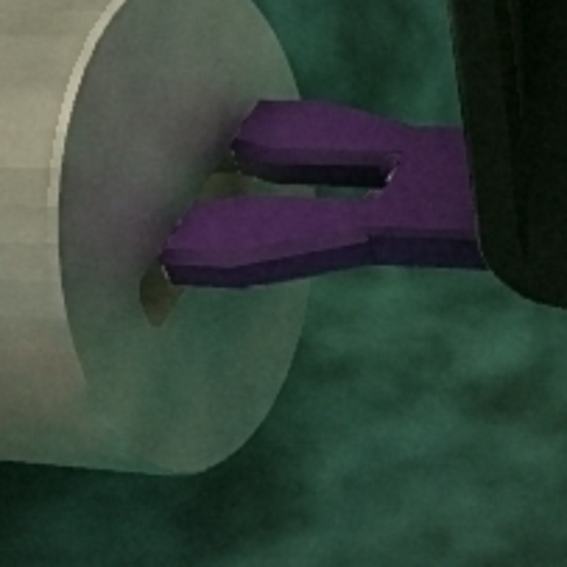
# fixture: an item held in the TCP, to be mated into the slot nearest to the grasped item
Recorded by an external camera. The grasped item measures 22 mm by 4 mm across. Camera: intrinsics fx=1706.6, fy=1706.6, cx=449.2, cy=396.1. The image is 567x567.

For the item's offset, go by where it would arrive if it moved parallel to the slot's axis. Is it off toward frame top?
Yes
